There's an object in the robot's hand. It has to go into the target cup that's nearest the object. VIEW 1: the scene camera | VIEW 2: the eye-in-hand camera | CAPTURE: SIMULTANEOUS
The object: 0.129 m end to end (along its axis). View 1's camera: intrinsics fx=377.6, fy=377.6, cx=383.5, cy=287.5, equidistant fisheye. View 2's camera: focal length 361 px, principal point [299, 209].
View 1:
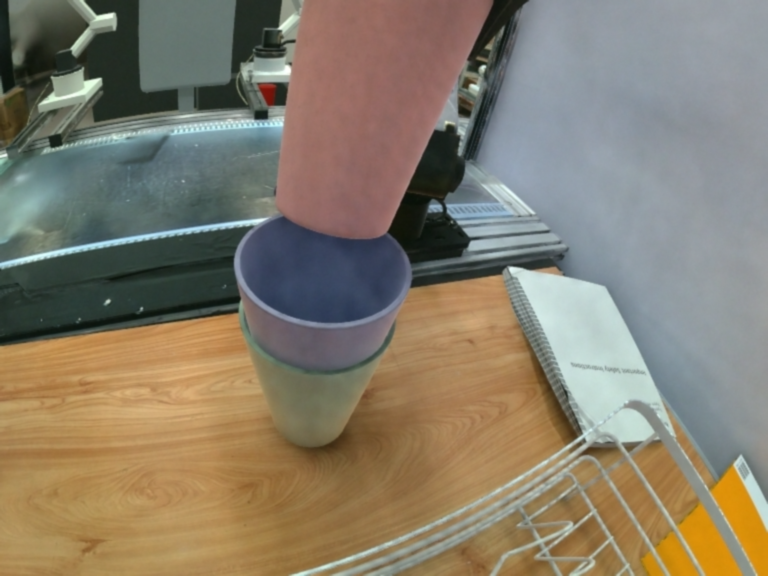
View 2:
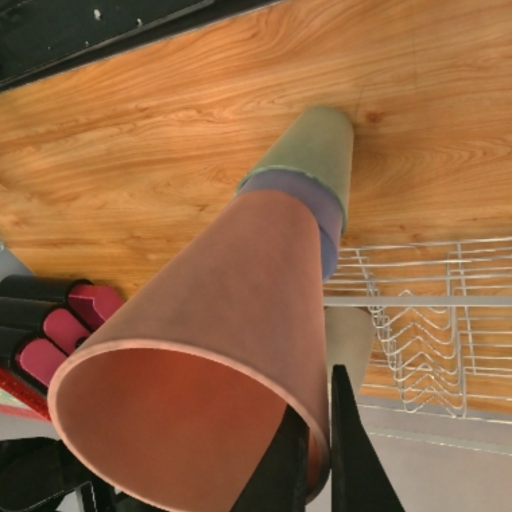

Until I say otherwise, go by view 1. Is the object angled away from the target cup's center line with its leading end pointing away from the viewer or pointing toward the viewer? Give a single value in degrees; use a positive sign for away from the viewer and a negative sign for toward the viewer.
-14
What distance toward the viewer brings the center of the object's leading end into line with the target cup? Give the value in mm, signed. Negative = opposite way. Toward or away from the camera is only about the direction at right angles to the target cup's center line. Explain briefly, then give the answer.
View 1: leading end at [331, 215], target cup at [324, 258]
View 2: leading end at [270, 233], target cup at [274, 249]
Let g be the gap along the axis, d the offset away from view 1's camera, and s the offset to the right in view 1
s ≈ 1.2 mm
In view 1 it looks 22.7 mm out along the axis: 0.77 g + 0.64 d = 22.7
In view 2 it looks -8.7 mm out along the axis: 0.77 g - 0.61 d - 0.18 s = -8.7
Solving: g = 8.7 mm, d = 24.9 mm
Answer: 24.9
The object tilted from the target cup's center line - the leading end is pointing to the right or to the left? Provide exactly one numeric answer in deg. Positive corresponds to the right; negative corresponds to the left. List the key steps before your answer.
Leading end at [331, 215]
50 mm back along its center line: [357, 123]
If it were straight, that would be at [344, 126]
The difference has a component of 12.5 px to the right
At about 2.11 px/mm, that's 12.5 / 2.11 = 5.9 mm
Its tail end leans asin(5.9 / 50) = 7° that way, so its leading end points to the left
Answer: -7
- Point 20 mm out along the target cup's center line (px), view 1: [328, 224]
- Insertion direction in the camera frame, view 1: [-0.19, 0.72, 0.67]
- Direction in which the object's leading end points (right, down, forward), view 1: [-0.29, 0.85, 0.45]
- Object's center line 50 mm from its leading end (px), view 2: [250, 283]
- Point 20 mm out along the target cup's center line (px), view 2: [264, 272]
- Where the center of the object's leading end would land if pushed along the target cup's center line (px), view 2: [275, 223]
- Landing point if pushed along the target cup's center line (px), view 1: [329, 229]
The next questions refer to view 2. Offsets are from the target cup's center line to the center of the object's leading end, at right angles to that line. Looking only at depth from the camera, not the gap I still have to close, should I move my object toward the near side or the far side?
Toward the far side.
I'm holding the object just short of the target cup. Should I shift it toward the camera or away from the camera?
I should shift it away from the camera.
